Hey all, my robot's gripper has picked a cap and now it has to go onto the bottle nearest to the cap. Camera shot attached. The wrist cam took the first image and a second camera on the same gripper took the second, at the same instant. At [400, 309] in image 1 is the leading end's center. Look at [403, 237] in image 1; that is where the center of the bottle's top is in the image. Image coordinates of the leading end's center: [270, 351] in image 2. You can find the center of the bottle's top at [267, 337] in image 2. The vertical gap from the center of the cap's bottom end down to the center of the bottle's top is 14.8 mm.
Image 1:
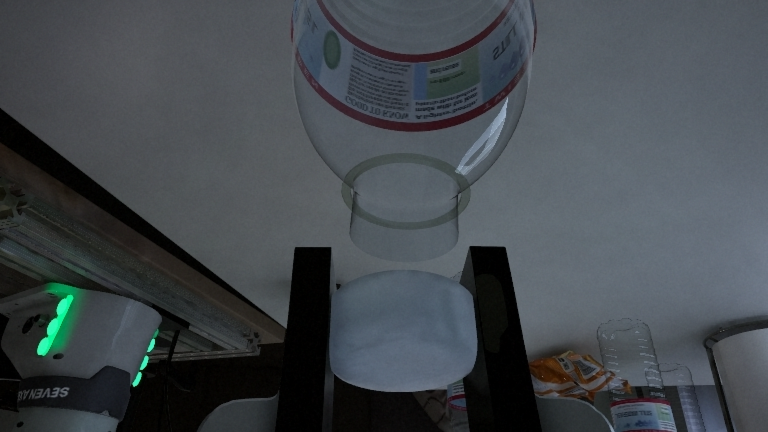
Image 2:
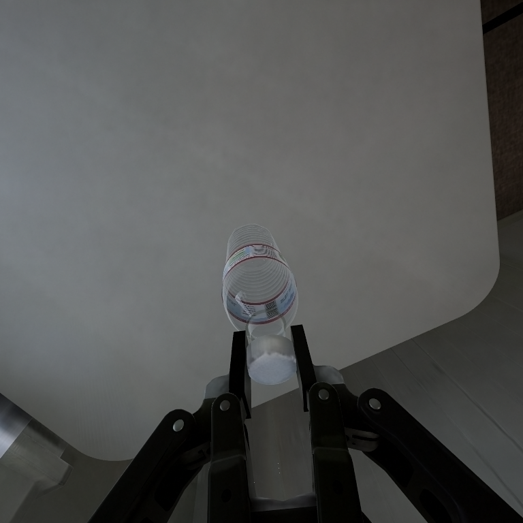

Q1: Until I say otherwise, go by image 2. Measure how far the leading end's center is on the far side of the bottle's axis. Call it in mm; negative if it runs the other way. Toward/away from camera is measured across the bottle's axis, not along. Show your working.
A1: Image 2: leading end at [270, 351], bottle at [267, 337]
Image 1: leading end at [400, 309], bottle at [403, 237]
Let g be the gap along the axis, d the offset away from image 2's camera, and s the offset to the right in image 2
s ≈ -0.1 mm
In image 2 it looks 7.9 mm out along the axis: 0.64 g + 0.77 d = 7.9
In image 1 it looks 13.9 mm out along the axis: 0.86 g - 0.5 d = 13.9
Solving: g = 14.9 mm, d = -2.1 mm
Answer: -2.1
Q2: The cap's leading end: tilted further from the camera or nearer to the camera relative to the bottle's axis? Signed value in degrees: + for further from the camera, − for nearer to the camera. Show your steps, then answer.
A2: Leading end at [270, 351]
10 mm back along its center line: [272, 367]
If it were straight, that would be at [273, 365]
The difference has a component of 1.8 px further from the camera
At about 1.43 px/mm, that's 1.8 / 1.43 = 1.3 mm
Its back end leans asin(1.3 / 10) = 7° that way, so its leading end points nearer to the camera
Answer: -7
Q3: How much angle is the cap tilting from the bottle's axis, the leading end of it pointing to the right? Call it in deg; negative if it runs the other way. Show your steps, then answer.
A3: Leading end at [270, 351]
10 mm back along its center line: [272, 367]
If it were straight, that would be at [273, 365]
The difference has a component of 1.2 px to the left
At about 1.88 px/mm, that's 1.2 / 1.88 = 0.6 mm
Its back end leans asin(0.6 / 10) = 3° that way, so its leading end points to the right
Answer: 3
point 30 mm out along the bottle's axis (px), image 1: [397, 387]
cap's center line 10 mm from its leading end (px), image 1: [402, 358]
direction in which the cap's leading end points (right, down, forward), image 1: [-0.01, -0.77, 0.64]
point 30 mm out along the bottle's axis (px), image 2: [275, 376]
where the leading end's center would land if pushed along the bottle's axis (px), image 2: [267, 334]
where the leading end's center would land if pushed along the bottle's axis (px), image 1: [403, 242]
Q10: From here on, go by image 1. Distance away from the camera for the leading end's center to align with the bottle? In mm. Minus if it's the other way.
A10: -2.0
